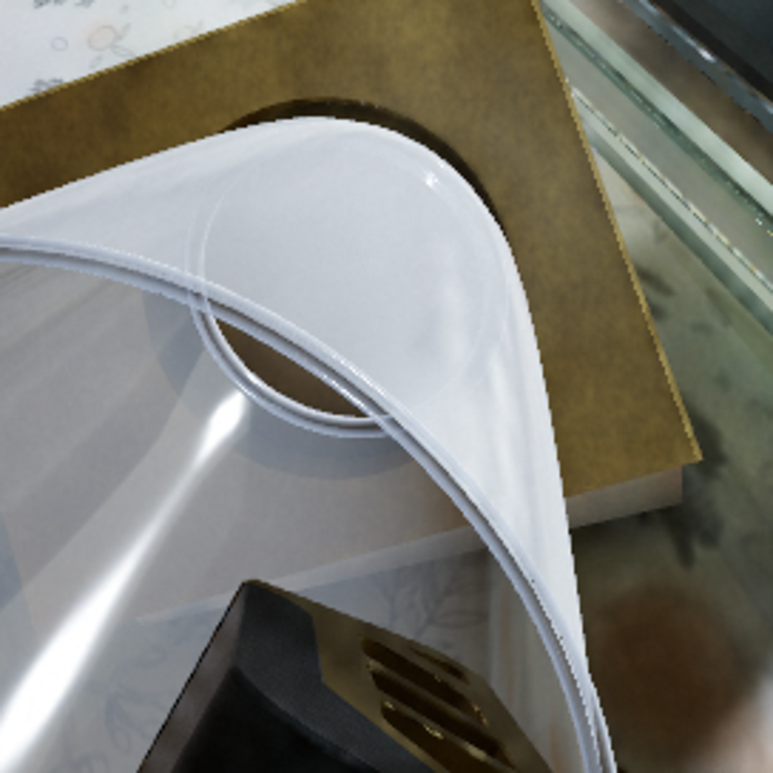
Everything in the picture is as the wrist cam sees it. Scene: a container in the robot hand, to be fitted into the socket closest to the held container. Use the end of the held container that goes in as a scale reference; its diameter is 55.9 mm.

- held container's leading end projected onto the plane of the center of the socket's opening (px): (351, 274)
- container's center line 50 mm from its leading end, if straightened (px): (272, 326)
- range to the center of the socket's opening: 19.4 cm
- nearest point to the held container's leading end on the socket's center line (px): (313, 291)

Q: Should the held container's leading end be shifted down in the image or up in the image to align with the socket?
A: down

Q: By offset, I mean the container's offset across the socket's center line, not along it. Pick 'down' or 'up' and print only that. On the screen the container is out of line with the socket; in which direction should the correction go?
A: down

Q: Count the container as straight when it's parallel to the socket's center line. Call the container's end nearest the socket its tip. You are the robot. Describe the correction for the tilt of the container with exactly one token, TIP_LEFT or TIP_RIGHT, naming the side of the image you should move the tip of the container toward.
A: TIP_LEFT
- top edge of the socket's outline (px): (322, 97)
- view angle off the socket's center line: 11°
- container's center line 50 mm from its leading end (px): (240, 450)
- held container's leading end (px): (343, 279)

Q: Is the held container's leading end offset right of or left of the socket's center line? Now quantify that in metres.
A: right, 0.004 m

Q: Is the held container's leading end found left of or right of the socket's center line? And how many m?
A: right, 0.004 m

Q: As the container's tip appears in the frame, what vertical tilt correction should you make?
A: Tip tilted down
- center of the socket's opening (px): (323, 285)
